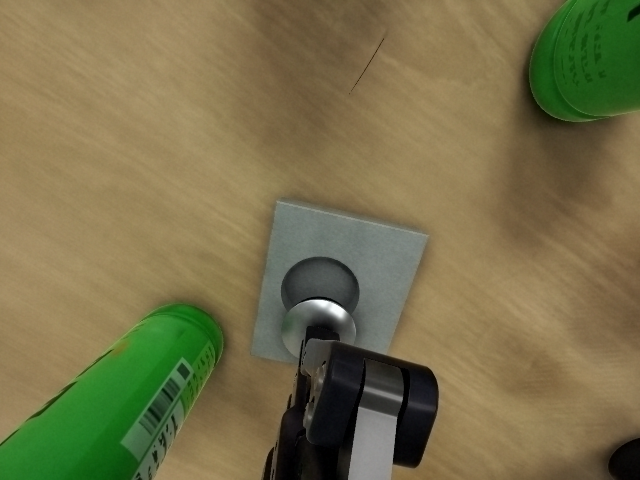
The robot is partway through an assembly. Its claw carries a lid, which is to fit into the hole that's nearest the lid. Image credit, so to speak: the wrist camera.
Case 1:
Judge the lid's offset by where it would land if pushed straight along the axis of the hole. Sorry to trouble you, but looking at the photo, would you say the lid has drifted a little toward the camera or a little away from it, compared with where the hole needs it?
away
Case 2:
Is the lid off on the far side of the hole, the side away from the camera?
Yes
